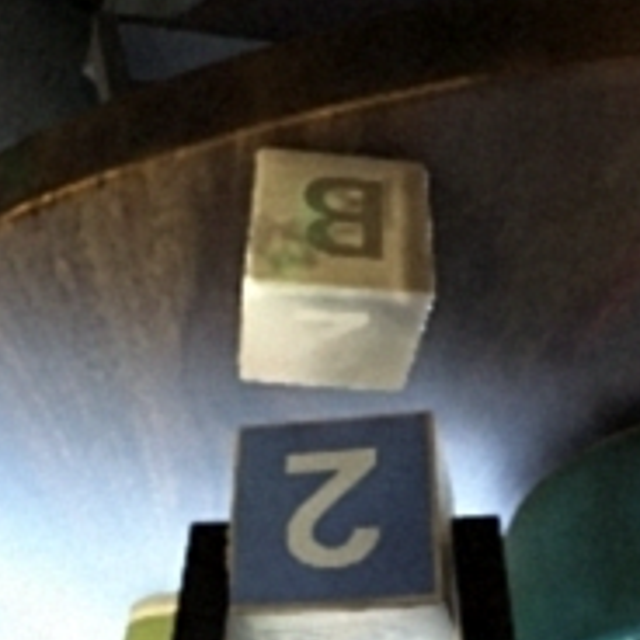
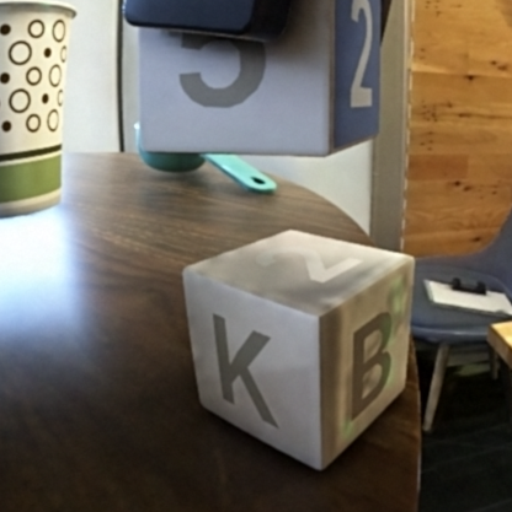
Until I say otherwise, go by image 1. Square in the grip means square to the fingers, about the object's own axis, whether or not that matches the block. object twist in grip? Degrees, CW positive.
-6°
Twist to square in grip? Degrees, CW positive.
+6°
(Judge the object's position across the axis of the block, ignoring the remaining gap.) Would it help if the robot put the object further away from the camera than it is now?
No
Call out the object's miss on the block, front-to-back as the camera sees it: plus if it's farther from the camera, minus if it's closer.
+3.7 mm
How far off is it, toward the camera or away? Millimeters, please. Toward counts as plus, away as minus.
-3.7 mm
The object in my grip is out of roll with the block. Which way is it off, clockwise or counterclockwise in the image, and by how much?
Counterclockwise, by 18°.
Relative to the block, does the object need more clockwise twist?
Yes.
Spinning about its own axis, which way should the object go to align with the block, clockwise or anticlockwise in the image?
It should go clockwise.
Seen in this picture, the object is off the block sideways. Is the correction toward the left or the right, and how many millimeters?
Toward the left, 3.3 mm
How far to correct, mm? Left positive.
3.3 mm
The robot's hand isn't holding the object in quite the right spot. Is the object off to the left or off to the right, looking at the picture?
It's off to the right.
